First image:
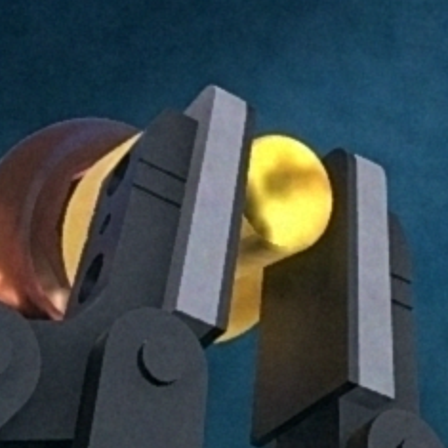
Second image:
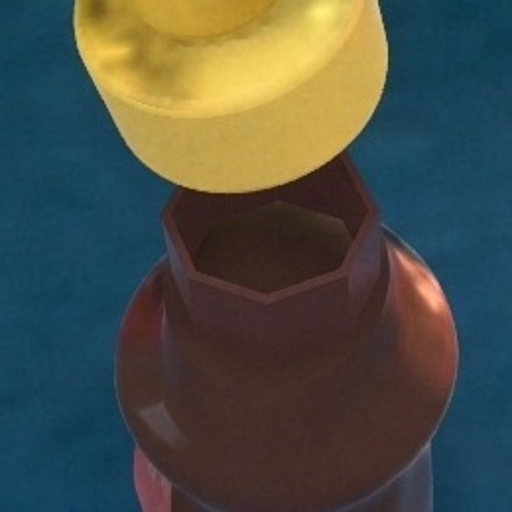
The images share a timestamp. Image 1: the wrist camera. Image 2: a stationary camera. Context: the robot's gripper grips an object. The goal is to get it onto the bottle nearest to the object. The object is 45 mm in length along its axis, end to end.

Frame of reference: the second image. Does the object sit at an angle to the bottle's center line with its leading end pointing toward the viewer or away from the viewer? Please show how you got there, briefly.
If it were straight, the object would be seen about 43° from end-on
It's seen about 41° from end-on
Its rear end leans 43 - 41 = 2° toward the viewer, so its leading end points away from the viewer
Answer: away
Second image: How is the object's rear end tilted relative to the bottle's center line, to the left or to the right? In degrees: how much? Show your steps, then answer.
Leading end at (252, 82)
10 mm back along its center line: (232, 30)
If it were straight, that would be at (245, 25)
The difference has a component of 13.4 px to the left
At about 8.29 px/mm, that's 13.4 / 8.29 = 1.6 mm
Its rear end leans asin(1.6 / 10) = 9° that way, so its leading end points to the right
Answer: left, 9°
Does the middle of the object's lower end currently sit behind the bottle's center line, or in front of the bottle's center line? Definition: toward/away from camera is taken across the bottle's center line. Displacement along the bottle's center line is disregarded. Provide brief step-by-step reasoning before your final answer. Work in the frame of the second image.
The second image: leading end at (252, 82), bottle at (270, 211)
The first image: leading end at (156, 243), bottle at (124, 223)
Let g be the gap along the axis, d the offset away from the second image's camera, and s the offset to the right in the second image
s ≈ -0.5 mm
In the second image it looks 16.3 mm out along the axis: 0.61 g + 0.79 d = 16.3
In the first image it looks 5.6 mm across the axis (down is positive): 0.97 d - 0.25 s = 5.6
Solving: g = 19.4 mm, d = 5.6 mm
Answer: behind
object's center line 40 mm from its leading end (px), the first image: (268, 198)
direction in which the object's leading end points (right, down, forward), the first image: [-0.45, 0.37, 0.81]
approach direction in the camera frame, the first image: [-0.31, 0.32, 0.90]
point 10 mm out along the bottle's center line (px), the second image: (265, 164)
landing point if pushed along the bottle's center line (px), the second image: (263, 178)
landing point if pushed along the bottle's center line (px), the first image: (131, 252)
